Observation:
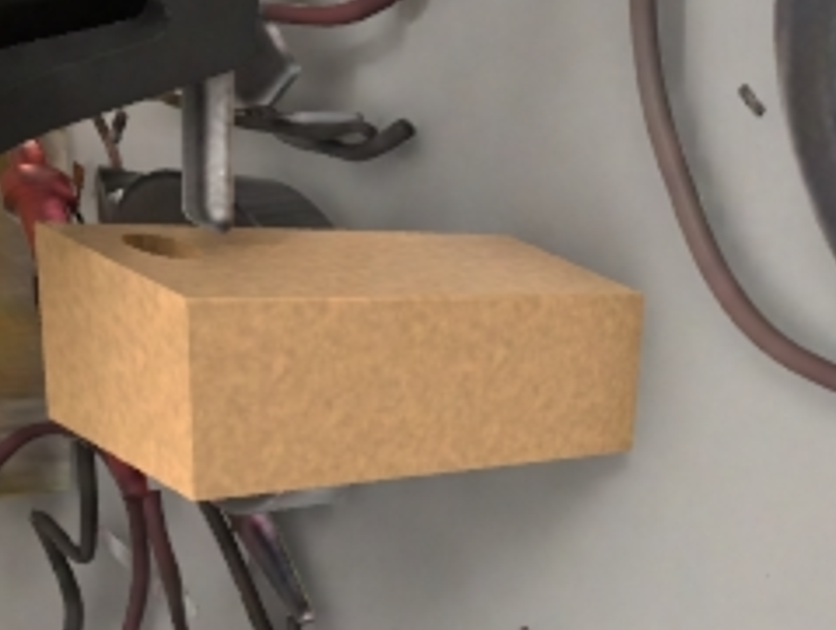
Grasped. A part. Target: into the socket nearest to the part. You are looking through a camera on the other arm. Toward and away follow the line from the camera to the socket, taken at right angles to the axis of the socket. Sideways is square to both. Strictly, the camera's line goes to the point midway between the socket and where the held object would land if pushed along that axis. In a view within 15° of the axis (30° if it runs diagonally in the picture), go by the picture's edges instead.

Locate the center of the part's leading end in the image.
(207, 226)
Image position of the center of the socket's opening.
(162, 246)
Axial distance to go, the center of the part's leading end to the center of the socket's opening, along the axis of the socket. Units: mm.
3 mm
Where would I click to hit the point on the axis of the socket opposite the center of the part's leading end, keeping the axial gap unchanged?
(161, 230)
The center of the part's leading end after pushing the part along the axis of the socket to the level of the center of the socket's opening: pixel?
(207, 241)
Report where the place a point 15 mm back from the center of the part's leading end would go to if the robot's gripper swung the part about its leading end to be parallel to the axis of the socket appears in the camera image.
(204, 138)
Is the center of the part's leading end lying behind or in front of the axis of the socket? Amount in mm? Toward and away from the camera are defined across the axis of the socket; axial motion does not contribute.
Unclear from this view: probably between 0 mm and 11 mm behind. A closer look or another angle would help.
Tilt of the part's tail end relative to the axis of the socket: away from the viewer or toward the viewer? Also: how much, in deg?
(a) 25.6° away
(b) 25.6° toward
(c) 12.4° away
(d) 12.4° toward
d
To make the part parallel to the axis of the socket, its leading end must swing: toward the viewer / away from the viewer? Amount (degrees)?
12.4° toward
